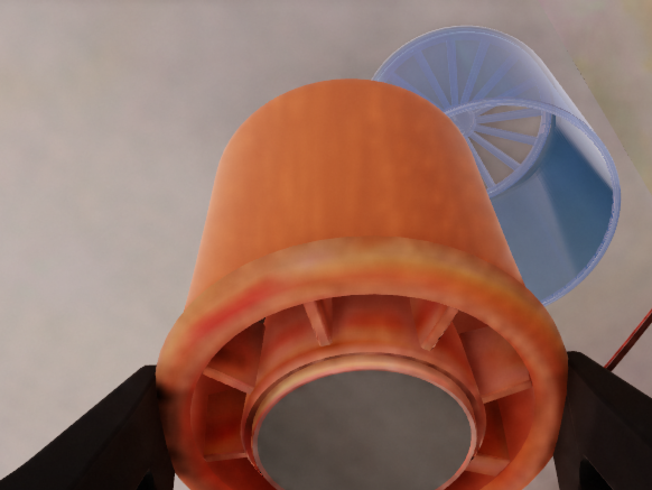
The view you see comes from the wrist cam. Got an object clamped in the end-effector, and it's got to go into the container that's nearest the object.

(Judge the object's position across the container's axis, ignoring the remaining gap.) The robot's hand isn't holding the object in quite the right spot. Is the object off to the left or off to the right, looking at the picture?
It's off to the left.
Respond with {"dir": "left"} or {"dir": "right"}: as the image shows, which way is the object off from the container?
{"dir": "left"}
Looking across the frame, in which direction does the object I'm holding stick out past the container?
To the left.
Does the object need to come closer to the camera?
No.
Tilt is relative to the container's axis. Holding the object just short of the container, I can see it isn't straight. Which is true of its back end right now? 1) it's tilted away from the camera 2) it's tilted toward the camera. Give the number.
1
